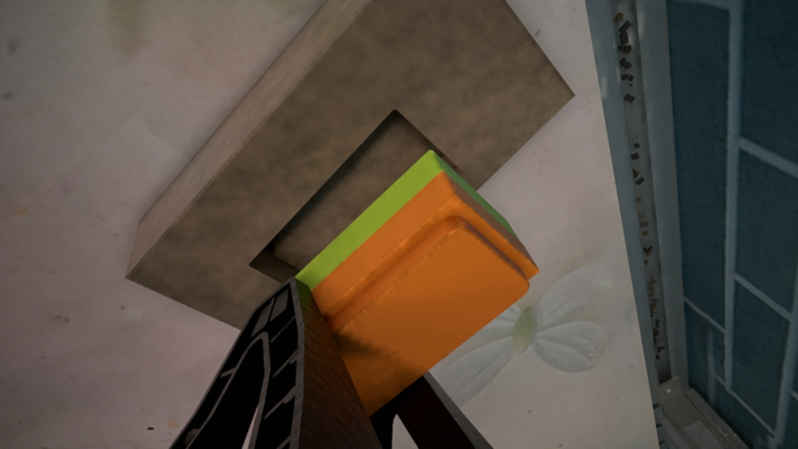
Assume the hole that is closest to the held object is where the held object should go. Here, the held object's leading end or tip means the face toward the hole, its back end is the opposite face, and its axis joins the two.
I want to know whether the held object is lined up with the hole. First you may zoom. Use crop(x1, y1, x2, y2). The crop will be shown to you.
crop(150, 0, 580, 430)
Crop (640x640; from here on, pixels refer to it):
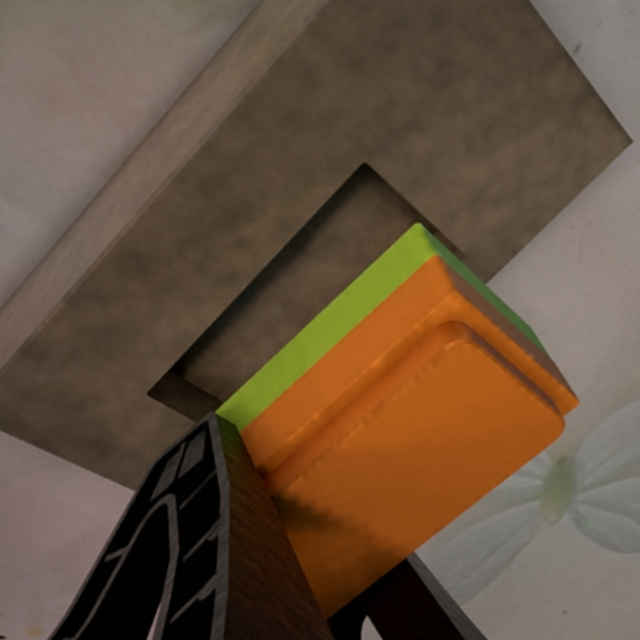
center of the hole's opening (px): [307, 324]
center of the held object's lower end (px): [340, 401]
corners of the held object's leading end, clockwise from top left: [149, 473], [417, 220], [533, 329], [281, 541]
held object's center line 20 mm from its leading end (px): [362, 485]
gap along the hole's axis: 29.1 mm
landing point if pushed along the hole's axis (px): [304, 314]
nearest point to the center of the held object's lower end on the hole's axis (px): [343, 411]
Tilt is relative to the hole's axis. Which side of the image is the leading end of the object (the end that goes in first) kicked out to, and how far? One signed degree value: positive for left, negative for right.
-5°
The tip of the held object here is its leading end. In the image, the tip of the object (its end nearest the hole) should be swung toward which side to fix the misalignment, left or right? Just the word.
left
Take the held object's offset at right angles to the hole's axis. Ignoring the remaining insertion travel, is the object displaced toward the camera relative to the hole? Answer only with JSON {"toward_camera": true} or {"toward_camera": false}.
{"toward_camera": true}
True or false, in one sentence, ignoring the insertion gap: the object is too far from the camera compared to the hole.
False, it is not too far from the camera.
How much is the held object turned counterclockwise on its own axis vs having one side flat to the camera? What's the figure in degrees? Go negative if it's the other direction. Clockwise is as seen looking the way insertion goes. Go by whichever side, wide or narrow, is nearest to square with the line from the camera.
33
